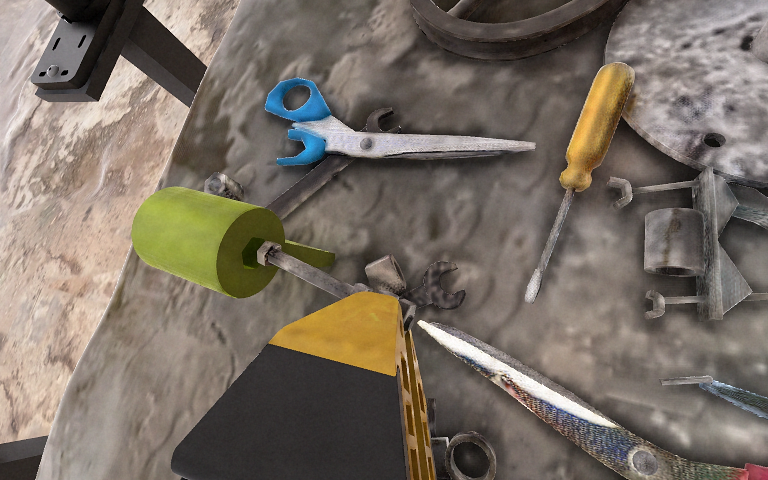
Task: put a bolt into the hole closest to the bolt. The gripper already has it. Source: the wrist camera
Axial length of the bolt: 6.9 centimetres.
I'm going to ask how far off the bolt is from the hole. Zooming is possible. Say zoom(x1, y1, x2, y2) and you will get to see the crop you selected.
zoom(190, 150, 350, 310)
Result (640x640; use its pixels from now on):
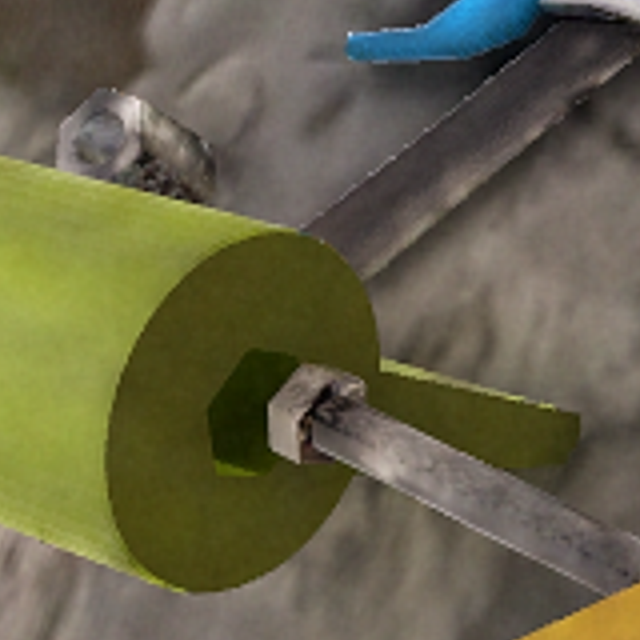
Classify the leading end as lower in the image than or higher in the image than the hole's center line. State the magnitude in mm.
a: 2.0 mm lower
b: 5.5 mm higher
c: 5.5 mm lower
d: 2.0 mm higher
d
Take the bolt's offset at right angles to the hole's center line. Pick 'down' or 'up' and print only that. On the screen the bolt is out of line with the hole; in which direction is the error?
up
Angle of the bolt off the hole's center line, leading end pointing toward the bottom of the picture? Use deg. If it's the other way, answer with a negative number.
-8
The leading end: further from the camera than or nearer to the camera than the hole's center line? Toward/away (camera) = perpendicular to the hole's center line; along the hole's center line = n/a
Nearer
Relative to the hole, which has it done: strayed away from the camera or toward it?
toward
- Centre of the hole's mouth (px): (257, 413)
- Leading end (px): (304, 408)
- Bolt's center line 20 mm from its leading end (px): (452, 481)
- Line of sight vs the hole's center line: 50 degrees
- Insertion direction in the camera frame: [-0.90, -0.23, 0.38]
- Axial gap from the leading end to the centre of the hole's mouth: 8.0 mm
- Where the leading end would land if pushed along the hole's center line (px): (246, 390)
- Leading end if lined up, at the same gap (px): (315, 431)
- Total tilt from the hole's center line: 8 degrees
